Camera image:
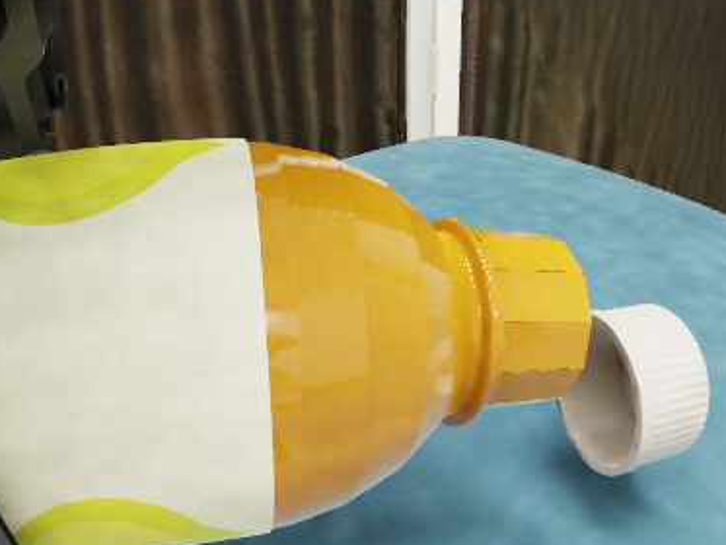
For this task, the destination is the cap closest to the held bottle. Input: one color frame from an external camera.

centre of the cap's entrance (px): (592, 395)
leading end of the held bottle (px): (538, 318)
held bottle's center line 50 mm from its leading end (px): (296, 330)
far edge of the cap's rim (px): (558, 397)
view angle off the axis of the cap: 60°
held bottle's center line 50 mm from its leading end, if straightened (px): (297, 365)
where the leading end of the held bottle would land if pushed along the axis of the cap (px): (609, 307)
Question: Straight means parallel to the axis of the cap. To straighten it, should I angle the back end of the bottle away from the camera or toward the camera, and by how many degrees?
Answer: Away from the camera, 8 degrees
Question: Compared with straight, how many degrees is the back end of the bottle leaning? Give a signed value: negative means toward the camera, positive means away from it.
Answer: -8°
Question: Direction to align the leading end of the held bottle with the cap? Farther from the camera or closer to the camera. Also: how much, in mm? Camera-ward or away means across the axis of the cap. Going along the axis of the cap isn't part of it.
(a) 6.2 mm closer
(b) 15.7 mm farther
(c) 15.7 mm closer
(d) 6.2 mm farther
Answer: b
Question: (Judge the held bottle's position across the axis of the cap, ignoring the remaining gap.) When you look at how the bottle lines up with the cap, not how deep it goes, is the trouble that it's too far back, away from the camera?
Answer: No
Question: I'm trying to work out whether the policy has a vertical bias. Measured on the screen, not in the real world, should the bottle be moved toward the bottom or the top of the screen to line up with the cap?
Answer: Bottom
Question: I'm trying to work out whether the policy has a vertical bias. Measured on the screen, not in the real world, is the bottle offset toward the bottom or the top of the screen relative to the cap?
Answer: Top
